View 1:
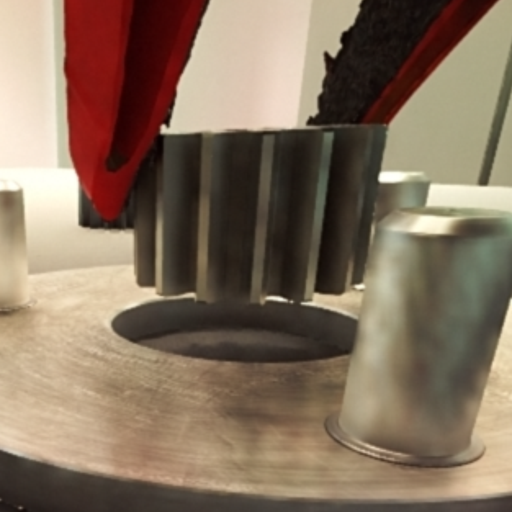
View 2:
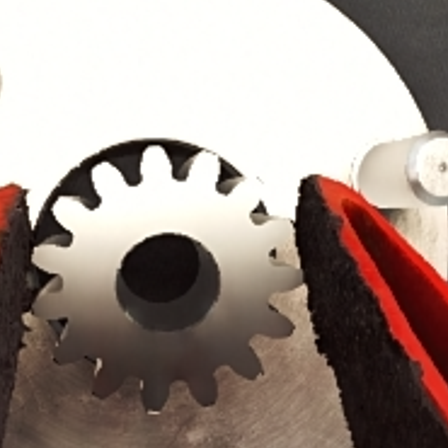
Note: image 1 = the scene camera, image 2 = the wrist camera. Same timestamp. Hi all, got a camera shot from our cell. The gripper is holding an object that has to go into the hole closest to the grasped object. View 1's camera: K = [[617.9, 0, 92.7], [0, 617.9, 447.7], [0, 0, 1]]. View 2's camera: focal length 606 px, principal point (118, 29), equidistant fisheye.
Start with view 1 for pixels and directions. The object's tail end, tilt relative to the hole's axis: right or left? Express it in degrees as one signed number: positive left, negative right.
1.5
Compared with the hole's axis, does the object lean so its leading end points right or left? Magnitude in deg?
1.5° right
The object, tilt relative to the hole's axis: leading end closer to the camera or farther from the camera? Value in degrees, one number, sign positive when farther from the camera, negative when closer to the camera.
1.8
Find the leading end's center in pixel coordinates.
(243, 277)
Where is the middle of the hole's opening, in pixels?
(237, 322)
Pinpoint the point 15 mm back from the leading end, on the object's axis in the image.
(249, 193)
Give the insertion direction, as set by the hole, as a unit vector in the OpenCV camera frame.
[0.01, 0.90, 0.44]
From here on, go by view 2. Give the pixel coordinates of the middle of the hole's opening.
(154, 259)
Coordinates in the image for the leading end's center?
(159, 264)
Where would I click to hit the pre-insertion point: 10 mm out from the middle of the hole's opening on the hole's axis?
(159, 264)
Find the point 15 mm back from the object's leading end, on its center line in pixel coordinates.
(164, 274)
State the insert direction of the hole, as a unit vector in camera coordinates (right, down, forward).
[-0.02, 0.27, 0.96]
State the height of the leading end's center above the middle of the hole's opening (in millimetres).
8.7
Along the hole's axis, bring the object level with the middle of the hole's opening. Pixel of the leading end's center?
(156, 259)
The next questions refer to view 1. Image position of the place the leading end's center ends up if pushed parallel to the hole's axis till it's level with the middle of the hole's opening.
(239, 322)
